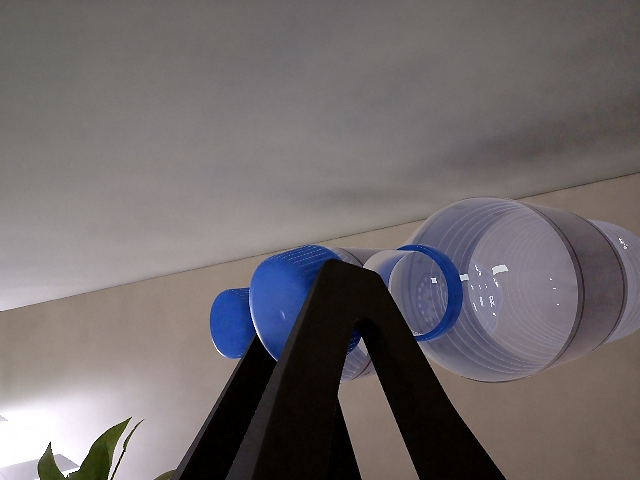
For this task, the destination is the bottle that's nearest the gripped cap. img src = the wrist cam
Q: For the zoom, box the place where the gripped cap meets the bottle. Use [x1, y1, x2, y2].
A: [250, 190, 460, 400]
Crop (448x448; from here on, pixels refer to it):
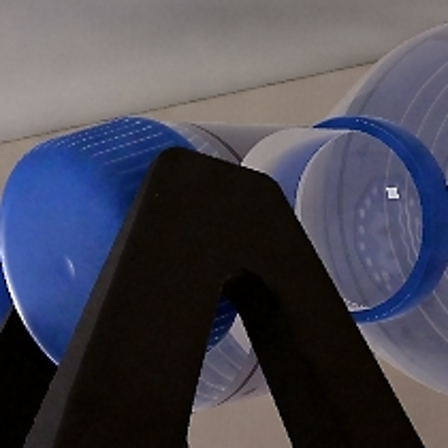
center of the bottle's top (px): [296, 222]
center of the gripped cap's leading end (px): [153, 237]
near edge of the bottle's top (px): [377, 216]
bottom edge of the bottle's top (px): [305, 319]
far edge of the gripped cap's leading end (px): [81, 240]
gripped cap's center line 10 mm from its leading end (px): [88, 260]
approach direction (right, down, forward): [0.73, 0.04, 0.68]
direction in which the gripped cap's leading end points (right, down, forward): [0.74, -0.18, 0.65]
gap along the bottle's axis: 25.1 mm
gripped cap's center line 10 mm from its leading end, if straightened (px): [88, 241]
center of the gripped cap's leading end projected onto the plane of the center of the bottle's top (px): [287, 227]
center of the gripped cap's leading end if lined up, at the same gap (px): [162, 231]
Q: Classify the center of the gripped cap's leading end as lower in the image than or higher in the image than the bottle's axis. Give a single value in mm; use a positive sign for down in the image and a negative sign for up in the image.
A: 0.6
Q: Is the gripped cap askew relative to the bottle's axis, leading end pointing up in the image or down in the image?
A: up
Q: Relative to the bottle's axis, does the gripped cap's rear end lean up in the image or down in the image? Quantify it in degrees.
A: 12 degrees down
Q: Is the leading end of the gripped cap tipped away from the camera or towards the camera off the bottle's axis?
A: towards
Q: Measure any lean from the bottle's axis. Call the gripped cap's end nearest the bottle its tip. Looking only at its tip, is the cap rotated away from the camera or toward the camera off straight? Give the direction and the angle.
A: Toward the camera, 4°
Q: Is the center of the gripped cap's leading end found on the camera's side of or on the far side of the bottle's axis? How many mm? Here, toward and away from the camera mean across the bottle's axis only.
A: 1.7 mm to the far side
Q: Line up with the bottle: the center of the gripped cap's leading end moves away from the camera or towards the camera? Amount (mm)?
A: 1.7 mm towards
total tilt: 13 degrees
